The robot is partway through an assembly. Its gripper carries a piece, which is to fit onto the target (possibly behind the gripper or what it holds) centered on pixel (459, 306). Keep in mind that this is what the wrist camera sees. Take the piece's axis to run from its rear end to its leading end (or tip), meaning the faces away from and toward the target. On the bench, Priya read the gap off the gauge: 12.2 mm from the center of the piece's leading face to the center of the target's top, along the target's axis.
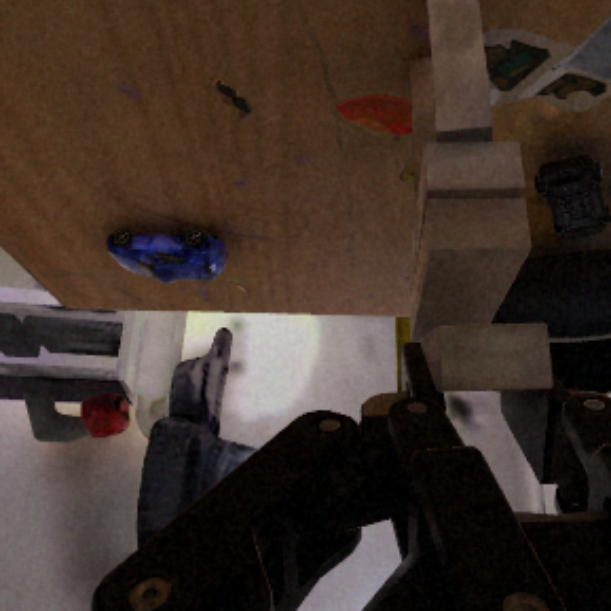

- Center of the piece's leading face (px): (461, 338)
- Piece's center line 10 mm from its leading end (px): (463, 374)
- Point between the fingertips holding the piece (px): (462, 374)
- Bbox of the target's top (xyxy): [409, 248, 534, 345]
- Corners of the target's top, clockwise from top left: (429, 248), (534, 248), (480, 345), (409, 345)
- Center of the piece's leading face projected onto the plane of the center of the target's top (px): (458, 298)
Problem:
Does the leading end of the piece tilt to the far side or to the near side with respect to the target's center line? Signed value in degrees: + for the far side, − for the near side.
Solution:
-14
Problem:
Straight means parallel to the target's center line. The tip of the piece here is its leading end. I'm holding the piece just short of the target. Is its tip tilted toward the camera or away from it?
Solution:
Toward the camera.
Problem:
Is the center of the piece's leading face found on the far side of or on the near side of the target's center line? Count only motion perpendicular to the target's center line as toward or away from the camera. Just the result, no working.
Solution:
Near side
